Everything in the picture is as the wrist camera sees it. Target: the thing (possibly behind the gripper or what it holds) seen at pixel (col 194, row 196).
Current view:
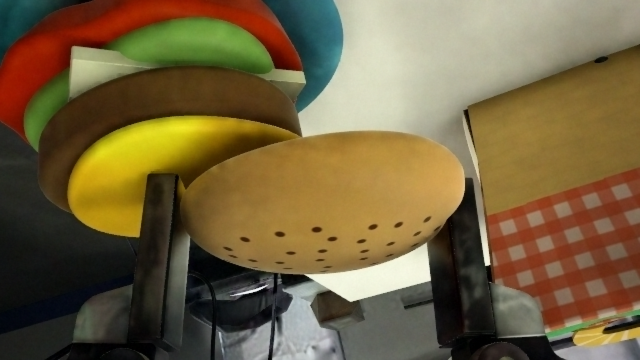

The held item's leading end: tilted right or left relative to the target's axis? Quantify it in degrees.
5.8° right

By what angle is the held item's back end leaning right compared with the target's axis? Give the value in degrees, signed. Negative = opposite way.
-5.8

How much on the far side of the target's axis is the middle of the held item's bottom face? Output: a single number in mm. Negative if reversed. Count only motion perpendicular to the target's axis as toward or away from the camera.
-9.8

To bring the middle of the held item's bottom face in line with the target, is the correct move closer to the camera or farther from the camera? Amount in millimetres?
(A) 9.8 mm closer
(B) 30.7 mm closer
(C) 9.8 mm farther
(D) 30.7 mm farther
C

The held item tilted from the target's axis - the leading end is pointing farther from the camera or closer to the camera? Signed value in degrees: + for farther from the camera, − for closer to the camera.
-1.6

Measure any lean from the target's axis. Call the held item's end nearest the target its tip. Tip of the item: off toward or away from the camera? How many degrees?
Toward, 1.6°
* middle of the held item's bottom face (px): (318, 179)
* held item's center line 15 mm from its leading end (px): (326, 237)
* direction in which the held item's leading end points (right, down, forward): [-0.12, -0.93, 0.35]
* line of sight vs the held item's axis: 69.7°
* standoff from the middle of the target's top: 5.8 mm
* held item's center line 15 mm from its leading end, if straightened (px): (332, 236)
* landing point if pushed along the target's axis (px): (313, 158)
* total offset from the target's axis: 33.5 mm
